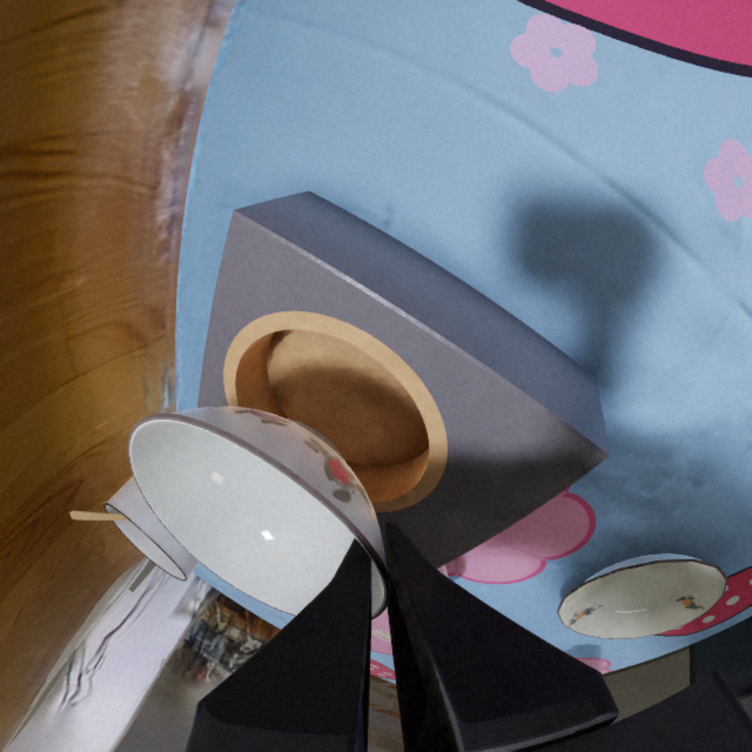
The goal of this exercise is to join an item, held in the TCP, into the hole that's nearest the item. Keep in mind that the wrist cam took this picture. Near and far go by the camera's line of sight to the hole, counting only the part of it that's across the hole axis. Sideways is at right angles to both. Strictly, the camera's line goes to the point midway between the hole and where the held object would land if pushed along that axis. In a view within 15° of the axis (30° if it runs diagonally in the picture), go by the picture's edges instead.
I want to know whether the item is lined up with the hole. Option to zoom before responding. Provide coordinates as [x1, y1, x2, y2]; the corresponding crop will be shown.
[150, 230, 540, 620]
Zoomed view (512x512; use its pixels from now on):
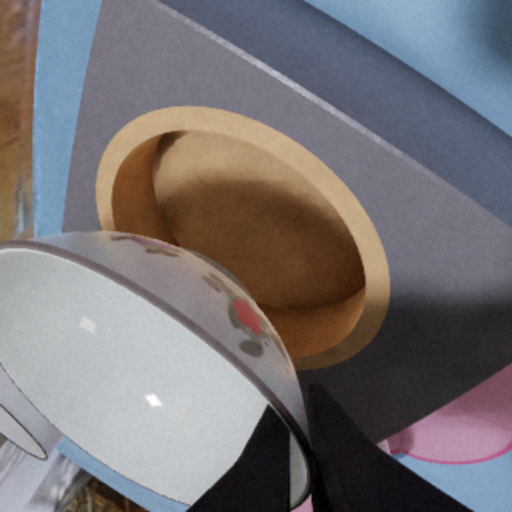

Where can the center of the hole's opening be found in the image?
[226, 260]

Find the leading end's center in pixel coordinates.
[194, 306]

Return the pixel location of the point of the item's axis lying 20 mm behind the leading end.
[156, 359]

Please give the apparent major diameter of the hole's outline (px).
284

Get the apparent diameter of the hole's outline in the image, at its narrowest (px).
187

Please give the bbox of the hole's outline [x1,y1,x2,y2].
[112, 130, 366, 357]

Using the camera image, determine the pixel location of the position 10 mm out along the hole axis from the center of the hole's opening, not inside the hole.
[208, 284]

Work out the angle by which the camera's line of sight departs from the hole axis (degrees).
50

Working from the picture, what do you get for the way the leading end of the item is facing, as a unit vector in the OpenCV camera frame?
[0.32, -0.48, 0.81]

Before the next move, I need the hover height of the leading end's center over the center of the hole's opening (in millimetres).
14

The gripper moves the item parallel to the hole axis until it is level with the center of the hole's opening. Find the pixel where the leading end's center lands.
[218, 274]

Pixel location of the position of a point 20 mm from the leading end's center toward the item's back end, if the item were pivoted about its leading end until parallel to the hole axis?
[154, 360]

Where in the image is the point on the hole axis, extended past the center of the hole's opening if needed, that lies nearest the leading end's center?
[201, 293]

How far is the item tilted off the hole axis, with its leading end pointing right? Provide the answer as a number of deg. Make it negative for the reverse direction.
0

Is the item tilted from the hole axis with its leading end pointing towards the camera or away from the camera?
away

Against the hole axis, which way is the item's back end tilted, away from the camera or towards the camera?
towards

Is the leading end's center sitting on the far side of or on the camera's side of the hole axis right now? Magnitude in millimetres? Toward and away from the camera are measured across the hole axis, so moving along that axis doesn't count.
7 mm to the far side

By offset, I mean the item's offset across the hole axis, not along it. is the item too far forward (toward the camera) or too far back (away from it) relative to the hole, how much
too far back, 7 mm

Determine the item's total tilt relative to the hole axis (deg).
3
